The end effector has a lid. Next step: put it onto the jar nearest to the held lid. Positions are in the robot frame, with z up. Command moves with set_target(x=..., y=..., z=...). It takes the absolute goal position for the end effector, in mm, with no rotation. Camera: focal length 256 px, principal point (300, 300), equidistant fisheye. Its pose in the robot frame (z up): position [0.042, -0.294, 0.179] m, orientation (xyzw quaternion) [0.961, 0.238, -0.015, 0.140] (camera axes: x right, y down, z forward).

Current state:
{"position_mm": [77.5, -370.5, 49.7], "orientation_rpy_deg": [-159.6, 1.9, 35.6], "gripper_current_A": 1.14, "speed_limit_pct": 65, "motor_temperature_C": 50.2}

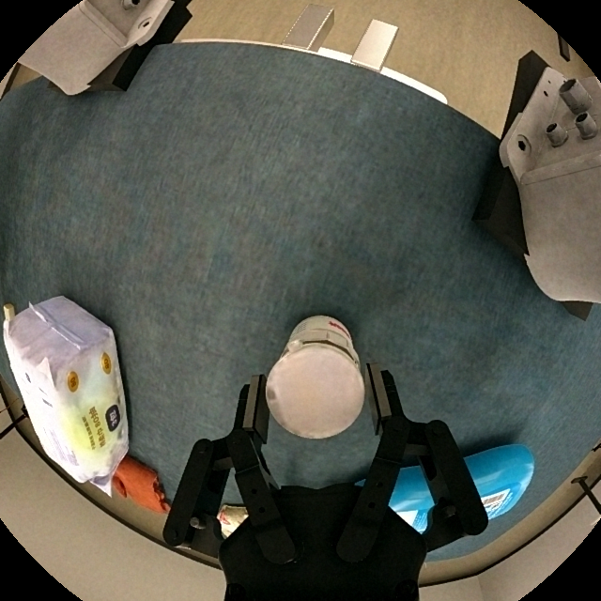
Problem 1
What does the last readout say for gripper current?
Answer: 1.14 A
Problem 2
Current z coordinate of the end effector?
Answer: 49.7
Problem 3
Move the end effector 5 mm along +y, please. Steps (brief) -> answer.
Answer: Now at [77.5, -370.5, 49.7]
Move by [0.0, 5.0, 0.0]
x: 77.5 + 0.0 = 77.5
y: -370.5 + 5.0 = -365.5
z: 49.7 + 0.0 = 49.7
=> set_target(x=77.5, y=-365.5, z=49.7)
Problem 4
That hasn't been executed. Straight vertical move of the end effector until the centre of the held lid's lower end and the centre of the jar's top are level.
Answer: set_target(x=77.5, y=-370.5, z=40.3)
